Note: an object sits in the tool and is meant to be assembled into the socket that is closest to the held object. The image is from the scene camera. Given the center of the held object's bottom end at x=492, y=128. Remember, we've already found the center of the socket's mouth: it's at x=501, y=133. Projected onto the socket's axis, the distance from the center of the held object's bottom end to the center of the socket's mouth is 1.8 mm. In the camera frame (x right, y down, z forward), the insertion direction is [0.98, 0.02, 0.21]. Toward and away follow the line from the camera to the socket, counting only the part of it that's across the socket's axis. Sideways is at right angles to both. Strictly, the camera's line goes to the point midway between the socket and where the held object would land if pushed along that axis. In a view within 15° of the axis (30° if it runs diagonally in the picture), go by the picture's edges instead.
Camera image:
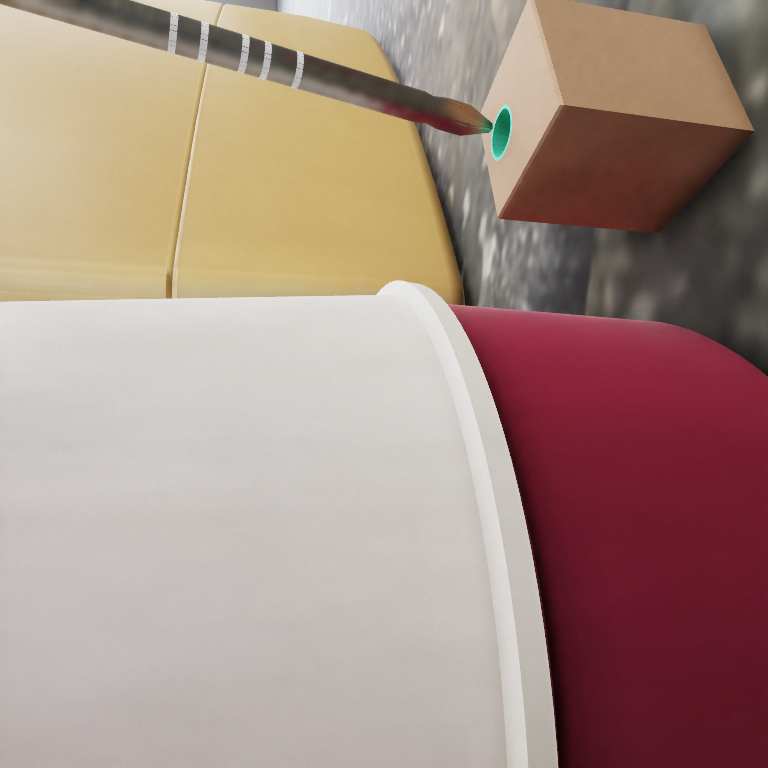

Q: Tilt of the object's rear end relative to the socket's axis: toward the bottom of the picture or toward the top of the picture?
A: Up
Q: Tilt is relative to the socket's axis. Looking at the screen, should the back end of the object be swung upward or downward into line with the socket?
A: downward
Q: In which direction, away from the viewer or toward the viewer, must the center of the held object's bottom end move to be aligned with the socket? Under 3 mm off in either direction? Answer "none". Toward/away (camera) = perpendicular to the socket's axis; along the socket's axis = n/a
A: none
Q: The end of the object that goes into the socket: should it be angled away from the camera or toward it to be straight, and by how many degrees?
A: Toward the camera, 10°
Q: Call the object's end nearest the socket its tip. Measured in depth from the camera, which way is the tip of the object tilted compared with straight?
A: Away from the camera
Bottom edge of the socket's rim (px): x=496, y=157
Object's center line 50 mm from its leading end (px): x=267, y=61
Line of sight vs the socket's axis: 69 deg
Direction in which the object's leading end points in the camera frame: [0.91, 0.07, 0.41]
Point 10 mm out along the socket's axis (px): x=457, y=127
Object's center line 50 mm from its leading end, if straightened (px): x=260, y=99
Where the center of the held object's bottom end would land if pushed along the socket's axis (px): x=500, y=129
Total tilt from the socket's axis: 12 deg
